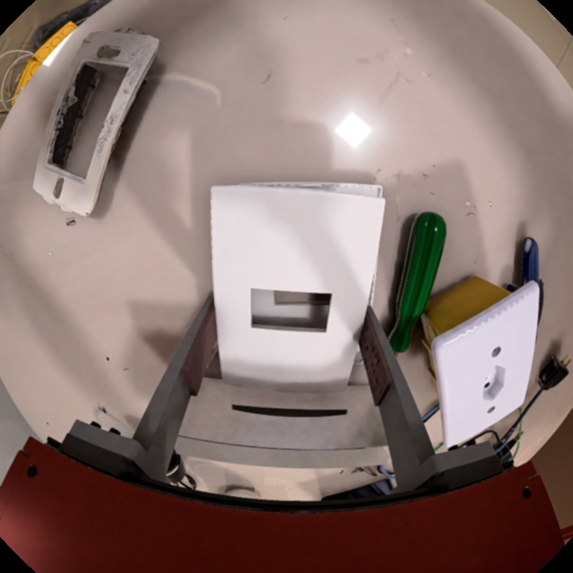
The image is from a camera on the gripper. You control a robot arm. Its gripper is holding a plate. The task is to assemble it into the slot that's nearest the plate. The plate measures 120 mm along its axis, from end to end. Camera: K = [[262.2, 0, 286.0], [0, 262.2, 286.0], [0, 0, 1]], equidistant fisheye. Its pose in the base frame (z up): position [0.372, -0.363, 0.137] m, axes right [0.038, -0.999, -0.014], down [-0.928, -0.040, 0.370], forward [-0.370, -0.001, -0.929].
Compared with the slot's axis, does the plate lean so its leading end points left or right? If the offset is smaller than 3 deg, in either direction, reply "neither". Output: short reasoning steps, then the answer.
Leading end at x=284, y=389
50 mm back along its center line: x=289, y=325
If it were straight, that would be at x=287, y=322
The difference has a component of 2.0 px right
At about 1.87 px/mm, that's 2.0 / 1.87 = 1.1 mm
Its rear end leans asin(1.1 / 50) = 1° that way, so its leading end points left
=> neither
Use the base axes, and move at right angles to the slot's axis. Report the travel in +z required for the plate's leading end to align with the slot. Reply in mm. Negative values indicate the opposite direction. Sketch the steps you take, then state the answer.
Move right ≈ 4.6 mm, along [0.00, -1.00, 0.03]
Move away from the camera ≈ -2.1 mm, along [0.00, -0.03, -1.00]
z: 4.6 × 0.03 + -2.1 × -1.0 = 2.2 mm
=> 2.2
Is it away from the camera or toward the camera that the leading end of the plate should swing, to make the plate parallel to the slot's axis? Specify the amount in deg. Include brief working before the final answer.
Leading end at x=284, y=389
50 mm back along its center line: x=289, y=325
If it were straight, that would be at x=287, y=322
The difference has a component of 2.2 px toward the camera
At about 0.93 px/mm, that's 2.2 / 0.93 = 2.4 mm
Its rear end leans asin(2.4 / 50) = 3° that way, so its leading end points away from the camera
=> Toward, 3 deg
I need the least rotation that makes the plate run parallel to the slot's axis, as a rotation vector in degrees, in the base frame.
[0, 3, 1]
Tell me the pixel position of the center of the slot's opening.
x=289, y=412
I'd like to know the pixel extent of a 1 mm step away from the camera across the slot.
1.1
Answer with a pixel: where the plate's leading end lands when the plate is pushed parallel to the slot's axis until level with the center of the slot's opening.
x=283, y=410
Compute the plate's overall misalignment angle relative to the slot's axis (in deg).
3 deg
